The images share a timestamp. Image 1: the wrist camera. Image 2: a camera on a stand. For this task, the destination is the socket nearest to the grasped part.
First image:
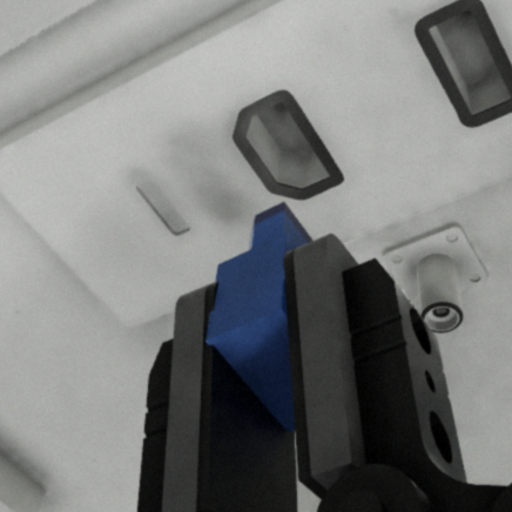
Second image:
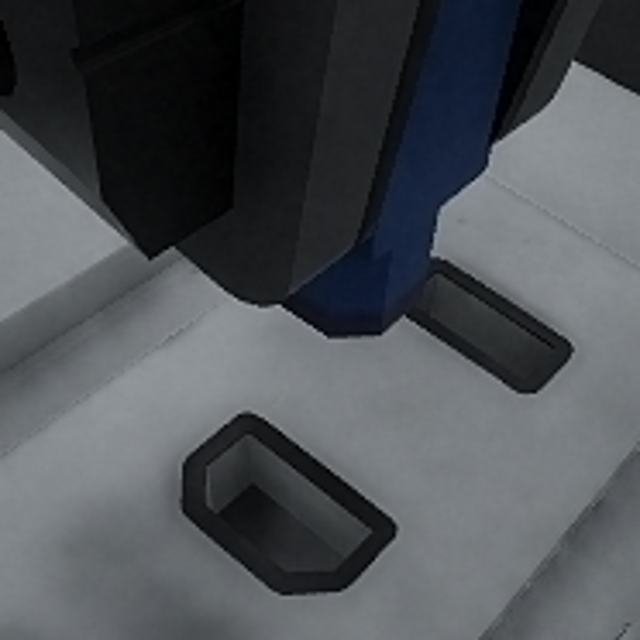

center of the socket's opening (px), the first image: (284, 151)
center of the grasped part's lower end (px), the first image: (292, 250)
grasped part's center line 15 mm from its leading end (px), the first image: (288, 315)
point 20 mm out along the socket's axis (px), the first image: (278, 217)
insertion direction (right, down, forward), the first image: [0.07, -0.66, 0.75]
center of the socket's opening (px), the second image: (277, 507)
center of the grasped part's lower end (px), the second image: (298, 266)
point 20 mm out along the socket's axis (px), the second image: (273, 392)
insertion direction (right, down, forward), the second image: [-0.11, 0.52, 0.84]
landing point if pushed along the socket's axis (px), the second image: (297, 481)
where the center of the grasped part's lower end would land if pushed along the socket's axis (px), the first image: (299, 140)
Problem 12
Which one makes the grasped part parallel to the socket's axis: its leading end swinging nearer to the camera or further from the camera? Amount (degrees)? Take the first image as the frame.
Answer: nearer, 1 degree
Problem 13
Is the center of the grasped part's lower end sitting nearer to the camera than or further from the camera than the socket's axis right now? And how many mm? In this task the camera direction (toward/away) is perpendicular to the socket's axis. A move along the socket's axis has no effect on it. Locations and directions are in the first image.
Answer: nearer, 2.6 mm
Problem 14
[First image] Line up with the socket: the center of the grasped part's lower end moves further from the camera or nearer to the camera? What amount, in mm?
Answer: further, 2.6 mm
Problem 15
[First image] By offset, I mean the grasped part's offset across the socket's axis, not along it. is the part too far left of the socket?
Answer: no
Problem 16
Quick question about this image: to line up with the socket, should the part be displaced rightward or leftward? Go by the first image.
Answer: It should be displaced leftward.
